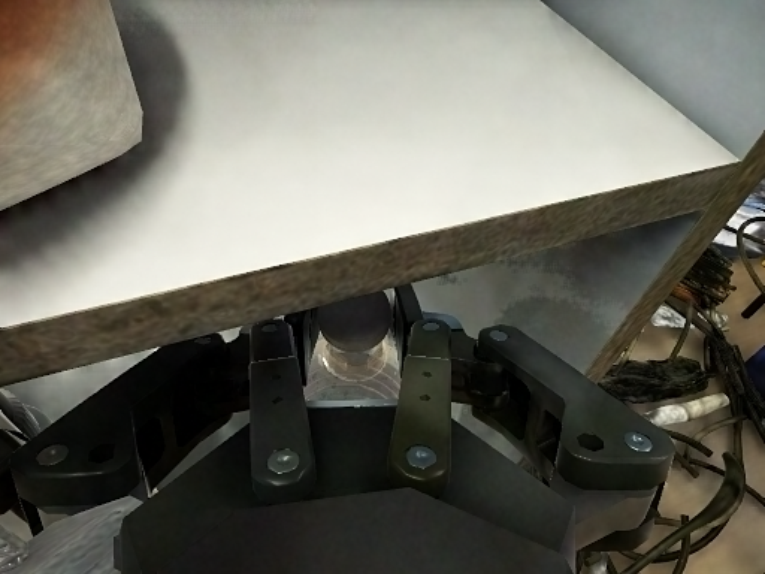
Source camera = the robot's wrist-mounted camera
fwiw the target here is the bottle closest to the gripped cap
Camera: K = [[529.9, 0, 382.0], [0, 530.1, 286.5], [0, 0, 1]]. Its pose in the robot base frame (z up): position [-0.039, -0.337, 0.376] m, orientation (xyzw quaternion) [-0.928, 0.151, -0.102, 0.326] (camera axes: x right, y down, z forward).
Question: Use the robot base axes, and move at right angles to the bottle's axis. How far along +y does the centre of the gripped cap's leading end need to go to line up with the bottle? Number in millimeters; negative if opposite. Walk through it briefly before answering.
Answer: Move right ≈ 1.2 mm, along [0.92, -0.38, 0.00]
Move to the far side ≈ -2.6 mm, along [0.38, 0.92, 0.00]
y: 1.2 × -0.38 + -2.6 × 0.92 = -2.8 mm
Final answer: -2.8
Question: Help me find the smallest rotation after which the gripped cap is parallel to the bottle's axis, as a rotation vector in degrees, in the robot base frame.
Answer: [-12, 8, 0]
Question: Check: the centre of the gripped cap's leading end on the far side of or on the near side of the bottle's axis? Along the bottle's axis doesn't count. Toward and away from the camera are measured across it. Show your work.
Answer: Leading end at [354, 319], bottle at [356, 340]
Gap along the axis ≈ 9.6 mm
Pushed straight on, it lands at [353, 334]
Its miss has a component of 5.7 px to the far side
Scale that way ≈ 2.19 px/mm
Offset = 5.7 / 2.19 = 2.6 mm
Final answer: far side
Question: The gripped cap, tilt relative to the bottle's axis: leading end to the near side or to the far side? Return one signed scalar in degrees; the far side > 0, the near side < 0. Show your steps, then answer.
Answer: If it were straight, the gripped cap would be seen about 36° from end-on
It's seen about 22° from end-on
Its rear end leans 36 - 22 = 14° to the near side, so its leading end points to the far side
Final answer: +14
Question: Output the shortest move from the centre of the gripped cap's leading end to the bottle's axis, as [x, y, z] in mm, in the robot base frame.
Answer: [0.1, -2.9, 0.0]
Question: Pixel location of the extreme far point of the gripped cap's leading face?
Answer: [357, 286]
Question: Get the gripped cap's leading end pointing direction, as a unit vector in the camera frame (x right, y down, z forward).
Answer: [-0.03, 0.43, 0.90]
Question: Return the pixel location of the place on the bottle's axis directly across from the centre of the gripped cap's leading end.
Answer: [357, 325]
